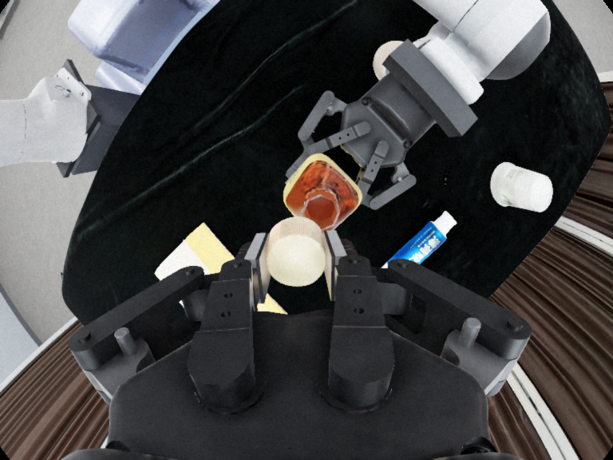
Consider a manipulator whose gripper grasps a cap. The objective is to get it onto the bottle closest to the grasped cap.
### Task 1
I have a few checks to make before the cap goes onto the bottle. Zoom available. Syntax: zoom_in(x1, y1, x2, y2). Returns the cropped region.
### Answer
zoom_in(240, 160, 360, 280)
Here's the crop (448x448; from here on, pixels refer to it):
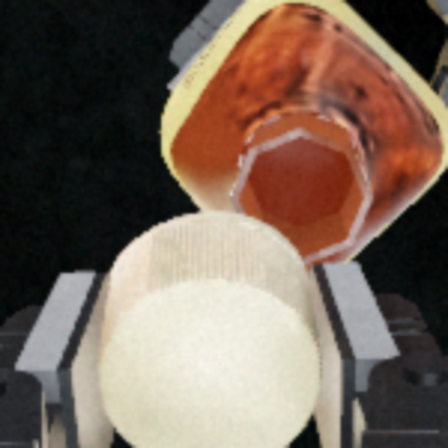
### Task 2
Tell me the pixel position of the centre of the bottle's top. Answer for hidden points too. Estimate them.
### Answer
(301, 197)
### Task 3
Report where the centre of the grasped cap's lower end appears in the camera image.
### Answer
(209, 301)
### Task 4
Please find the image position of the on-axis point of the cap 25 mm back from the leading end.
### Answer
(208, 380)
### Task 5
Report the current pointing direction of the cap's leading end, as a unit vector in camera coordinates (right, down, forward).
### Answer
[-0.03, -0.38, 0.93]
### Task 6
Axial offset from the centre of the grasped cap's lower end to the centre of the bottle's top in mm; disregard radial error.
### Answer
Unclear when looking along the axis: about 9 to 27 mm. A look from the side would help.
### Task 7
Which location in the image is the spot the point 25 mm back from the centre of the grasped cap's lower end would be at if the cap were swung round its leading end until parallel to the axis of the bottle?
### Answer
(191, 365)
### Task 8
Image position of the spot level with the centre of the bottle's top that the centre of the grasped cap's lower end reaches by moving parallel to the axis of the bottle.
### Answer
(221, 257)
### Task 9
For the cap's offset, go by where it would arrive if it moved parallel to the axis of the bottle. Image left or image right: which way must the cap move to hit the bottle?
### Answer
Image right
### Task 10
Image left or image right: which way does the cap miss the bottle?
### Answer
Image left
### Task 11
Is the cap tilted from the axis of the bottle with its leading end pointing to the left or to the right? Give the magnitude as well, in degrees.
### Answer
Left, 6 deg
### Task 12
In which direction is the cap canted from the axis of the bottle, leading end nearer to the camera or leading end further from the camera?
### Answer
Nearer
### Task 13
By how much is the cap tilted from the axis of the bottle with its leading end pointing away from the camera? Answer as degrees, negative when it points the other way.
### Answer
-4
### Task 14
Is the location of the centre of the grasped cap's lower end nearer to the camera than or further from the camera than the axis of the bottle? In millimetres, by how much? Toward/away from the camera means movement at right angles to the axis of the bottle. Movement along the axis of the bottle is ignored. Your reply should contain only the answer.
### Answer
Further, 13 mm
